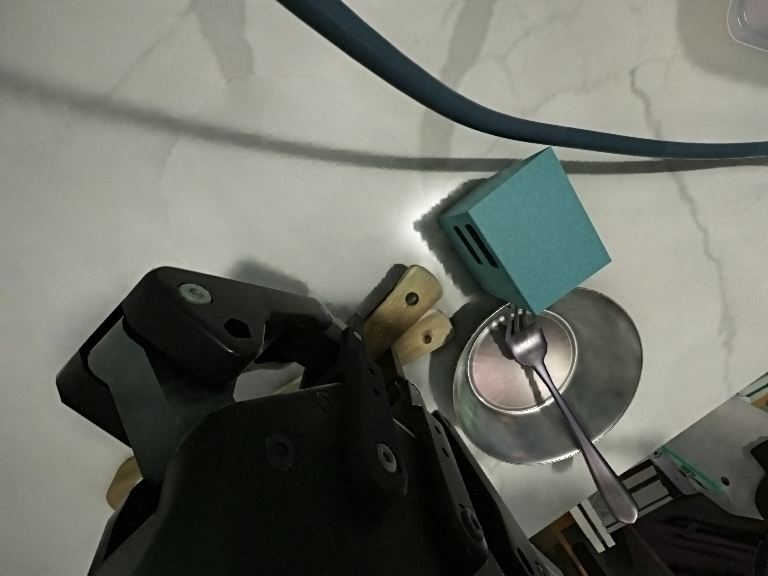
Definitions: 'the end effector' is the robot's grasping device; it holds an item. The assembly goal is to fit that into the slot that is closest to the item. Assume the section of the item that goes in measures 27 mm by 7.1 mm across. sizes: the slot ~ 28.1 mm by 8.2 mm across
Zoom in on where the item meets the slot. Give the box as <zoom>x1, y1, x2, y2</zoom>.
<zoom>330, 200, 500, 370</zoom>
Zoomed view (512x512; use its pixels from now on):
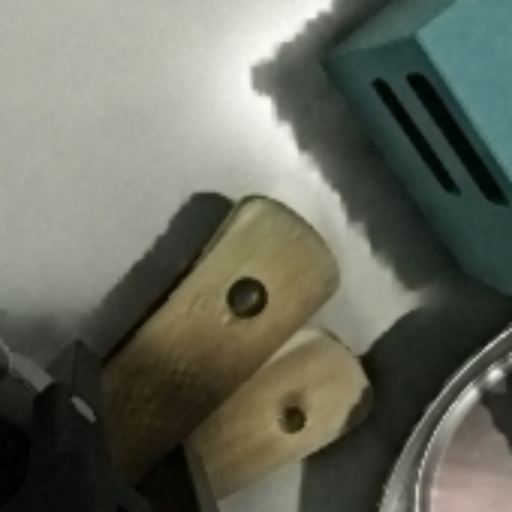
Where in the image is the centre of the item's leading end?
[308, 224]
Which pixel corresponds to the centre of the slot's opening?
[416, 138]
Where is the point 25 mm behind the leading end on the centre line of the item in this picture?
[221, 313]
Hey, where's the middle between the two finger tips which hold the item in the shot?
[104, 430]
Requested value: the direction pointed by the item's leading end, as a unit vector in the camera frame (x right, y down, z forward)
[0.69, -0.72, -0.08]
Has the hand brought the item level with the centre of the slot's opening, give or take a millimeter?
No
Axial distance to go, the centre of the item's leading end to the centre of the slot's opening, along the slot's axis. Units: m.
0.0260 m
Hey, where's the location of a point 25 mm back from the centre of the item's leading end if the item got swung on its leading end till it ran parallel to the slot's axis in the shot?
[210, 300]
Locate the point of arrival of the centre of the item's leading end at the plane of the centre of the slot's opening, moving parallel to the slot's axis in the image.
[414, 142]
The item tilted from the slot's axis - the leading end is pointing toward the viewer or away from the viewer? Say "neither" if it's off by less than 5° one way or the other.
neither
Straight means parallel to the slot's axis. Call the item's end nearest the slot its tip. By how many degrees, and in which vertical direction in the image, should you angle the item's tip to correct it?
8° down
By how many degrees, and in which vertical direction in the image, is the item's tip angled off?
8° up
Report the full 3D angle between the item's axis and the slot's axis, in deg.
8°
